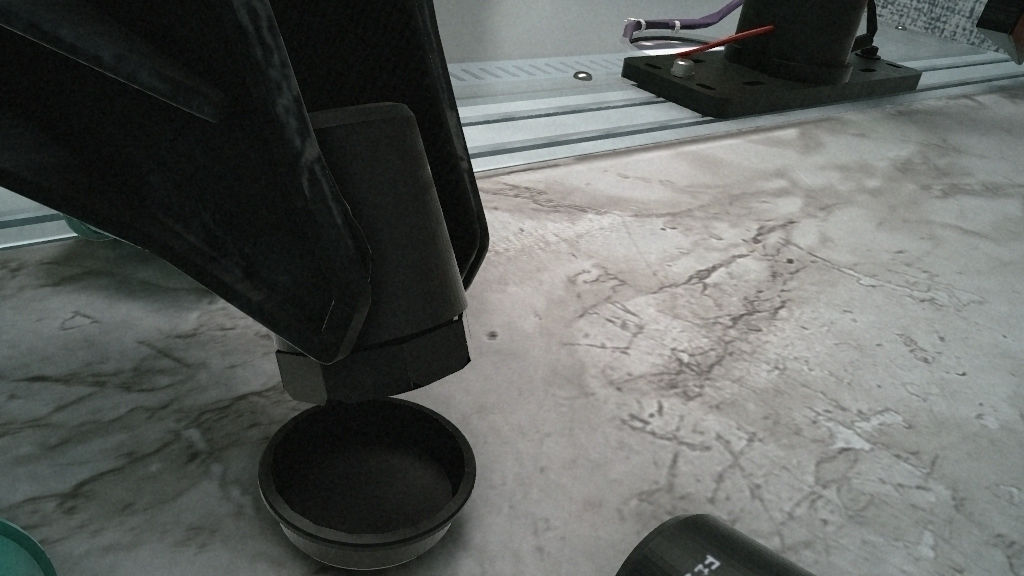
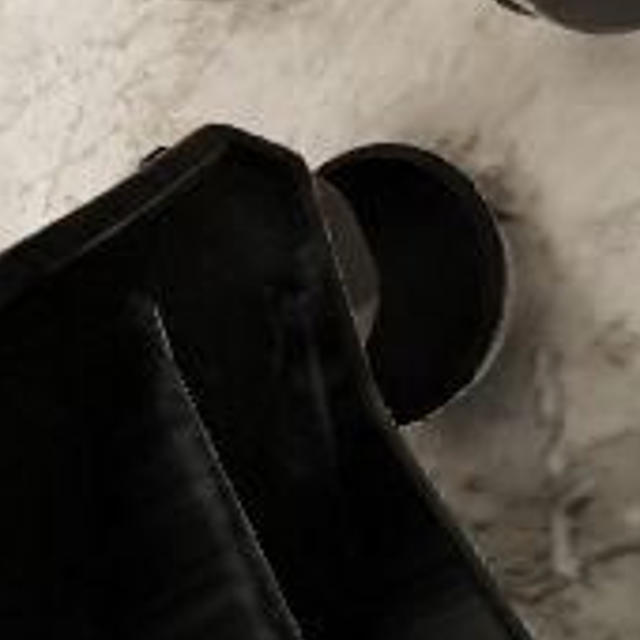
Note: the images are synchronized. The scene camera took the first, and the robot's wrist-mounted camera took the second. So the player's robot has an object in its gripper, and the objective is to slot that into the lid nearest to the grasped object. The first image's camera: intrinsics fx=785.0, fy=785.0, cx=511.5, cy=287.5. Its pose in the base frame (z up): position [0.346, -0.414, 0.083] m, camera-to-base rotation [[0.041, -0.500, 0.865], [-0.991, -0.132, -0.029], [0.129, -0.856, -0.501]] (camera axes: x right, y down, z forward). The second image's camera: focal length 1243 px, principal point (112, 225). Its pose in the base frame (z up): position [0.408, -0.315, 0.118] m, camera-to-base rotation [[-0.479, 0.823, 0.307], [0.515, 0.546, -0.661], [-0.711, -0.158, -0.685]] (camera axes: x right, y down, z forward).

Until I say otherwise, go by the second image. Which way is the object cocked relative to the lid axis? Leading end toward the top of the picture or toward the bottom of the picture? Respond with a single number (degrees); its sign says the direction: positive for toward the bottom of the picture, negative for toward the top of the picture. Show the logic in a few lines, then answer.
Leading end at (263, 271)
10 mm back along its center line: (214, 299)
If it were straight, that would be at (207, 259)
The difference has a component of 37.4 px toward the bottom of the picture
At about 9.02 px/mm, that's 37.4 / 9.02 = 4.1 mm
Its rear end leans asin(4.1 / 10) = 24° that way, so its leading end points toward the top of the picture
Answer: -24
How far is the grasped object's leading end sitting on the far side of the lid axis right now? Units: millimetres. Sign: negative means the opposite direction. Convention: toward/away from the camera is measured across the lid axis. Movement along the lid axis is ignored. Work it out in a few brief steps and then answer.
The second image: leading end at (263, 271), lid at (366, 284)
The first image: leading end at (384, 370), lid at (370, 460)
Let g be the gap along the axis, d the offset away from the second image's camera, and s the offset downward in the second image
s ≈ 1.1 mm
In the second image it looks 11.8 mm out along the axis: 0.57 g + 0.82 d - 0.01 s = 11.8
In the first image it looks 1.5 mm across the axis (right is positive): 0.96 d - 0.28 s = 1.5
Solving: g = 18.0 mm, d = 1.9 mm
Answer: 1.9
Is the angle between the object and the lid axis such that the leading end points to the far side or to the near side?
Far side
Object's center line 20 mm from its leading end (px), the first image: (357, 249)
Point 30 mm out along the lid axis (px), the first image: (377, 312)
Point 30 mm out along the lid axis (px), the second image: (209, 249)
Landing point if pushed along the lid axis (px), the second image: (352, 290)
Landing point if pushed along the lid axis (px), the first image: (379, 454)
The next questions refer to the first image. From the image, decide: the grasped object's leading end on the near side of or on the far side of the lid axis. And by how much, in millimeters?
Far side, 1.6 mm
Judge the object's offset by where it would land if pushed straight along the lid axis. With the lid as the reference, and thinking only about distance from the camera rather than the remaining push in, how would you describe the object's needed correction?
Closer to the camera
